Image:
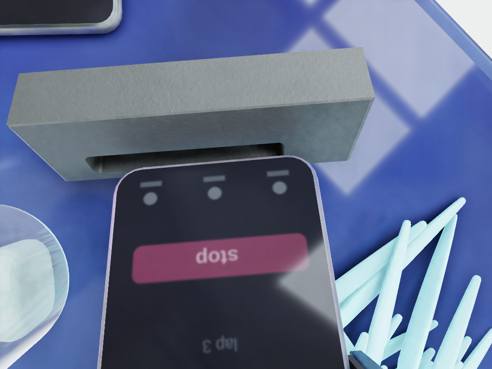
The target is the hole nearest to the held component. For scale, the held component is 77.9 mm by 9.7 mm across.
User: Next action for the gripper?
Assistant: Shift the held component 12 mm to the left and 7 mm away from the viewer. Then slide it straight in.
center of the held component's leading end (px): (215, 164)
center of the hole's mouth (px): (186, 158)
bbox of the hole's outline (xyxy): [82, 142, 285, 173]
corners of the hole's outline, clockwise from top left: (82, 157), (285, 142), (283, 159), (95, 173)
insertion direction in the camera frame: [-0.06, -0.90, 0.43]
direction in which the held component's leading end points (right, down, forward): [-0.07, -0.89, 0.44]
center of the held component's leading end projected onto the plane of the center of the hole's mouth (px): (214, 149)
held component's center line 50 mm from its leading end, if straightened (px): (219, 293)
